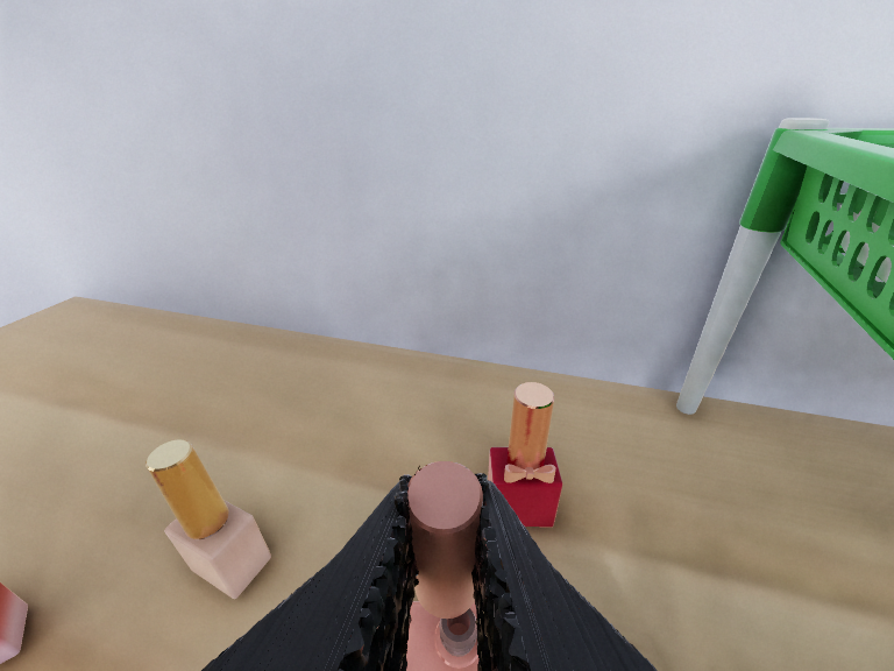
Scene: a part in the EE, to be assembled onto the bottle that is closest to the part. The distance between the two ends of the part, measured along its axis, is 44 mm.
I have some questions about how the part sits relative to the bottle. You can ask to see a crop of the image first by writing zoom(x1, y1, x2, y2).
zoom(370, 471, 570, 671)
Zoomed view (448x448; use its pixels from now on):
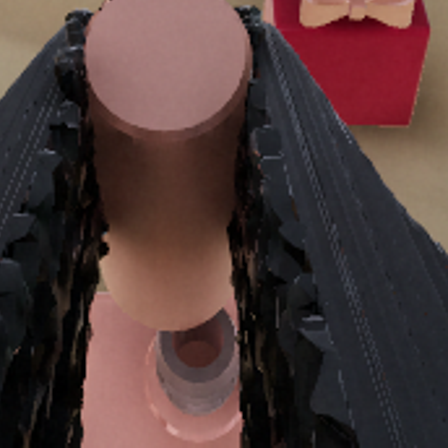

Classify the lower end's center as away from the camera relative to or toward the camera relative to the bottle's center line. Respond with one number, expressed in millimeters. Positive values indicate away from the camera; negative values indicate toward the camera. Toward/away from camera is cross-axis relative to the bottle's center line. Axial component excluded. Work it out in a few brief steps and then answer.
Lower end at x=171, y=245, bottle at x=197, y=337
Gap along the axis ≈ 20.5 mm
Pushed straight on, it lands at x=174, y=324
Its miss has a component of 13.6 px away from the camera
Scale that way ≈ 8.75 px/mm
Offset = 13.6 / 8.75 = 1.6 mm
=> 1.6

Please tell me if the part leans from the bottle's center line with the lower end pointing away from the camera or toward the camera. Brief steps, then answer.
Lower end at x=171, y=245
30 mm back along its center line: x=167, y=125
If it were straight, that would be at x=166, y=93
The difference has a component of 30.9 px toward the camera
At about 9.38 px/mm, that's 30.9 / 9.38 = 3.3 mm
Its rear end leans asin(3.3 / 30) = 6° that way, so its lower end points away from the camera
=> away

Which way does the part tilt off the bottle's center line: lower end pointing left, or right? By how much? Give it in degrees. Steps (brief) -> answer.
Lower end at x=171, y=245
30 mm back along its center line: x=167, y=125
If it were straight, that would be at x=166, y=93
The difference has a component of 1.1 px right
At about 10.05 px/mm, that's 1.1 / 10.05 = 0.1 mm
Its rear end leans asin(0.1 / 30) = 0° that way
=> 0°
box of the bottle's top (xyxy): [158, 294, 236, 384]
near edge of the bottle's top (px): x=198, y=385
